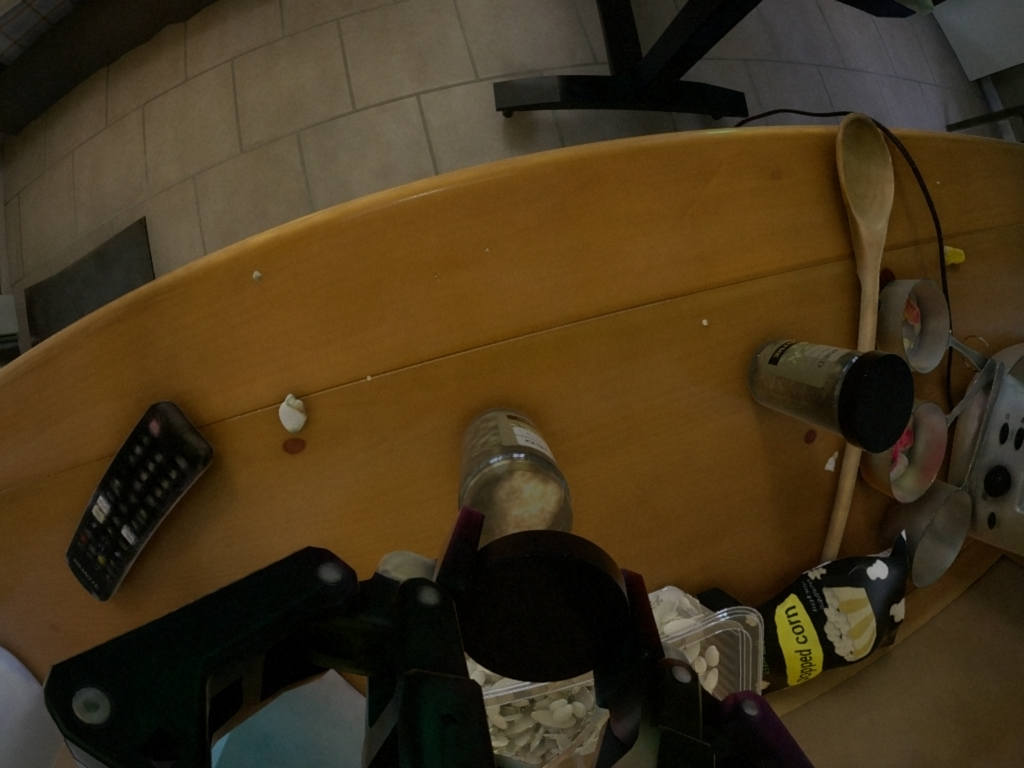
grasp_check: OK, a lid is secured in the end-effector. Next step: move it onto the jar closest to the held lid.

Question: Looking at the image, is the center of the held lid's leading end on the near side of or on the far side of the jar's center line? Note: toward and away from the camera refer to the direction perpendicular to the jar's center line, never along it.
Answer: far side

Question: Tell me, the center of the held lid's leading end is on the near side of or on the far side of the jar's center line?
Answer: far side

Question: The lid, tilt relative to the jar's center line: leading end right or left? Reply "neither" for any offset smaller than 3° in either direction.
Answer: right

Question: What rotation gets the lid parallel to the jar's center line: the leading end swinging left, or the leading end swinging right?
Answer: left

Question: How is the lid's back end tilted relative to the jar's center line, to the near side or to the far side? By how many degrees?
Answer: 1° to the far side
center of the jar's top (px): (518, 522)
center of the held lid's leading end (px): (540, 599)
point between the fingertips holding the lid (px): (540, 563)
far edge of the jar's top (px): (529, 567)
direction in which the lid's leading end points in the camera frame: [0.07, -0.22, 0.97]
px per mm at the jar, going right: 3.1
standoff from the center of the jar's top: 36.9 mm
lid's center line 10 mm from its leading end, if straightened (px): (546, 623)
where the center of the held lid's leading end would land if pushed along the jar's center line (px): (524, 534)
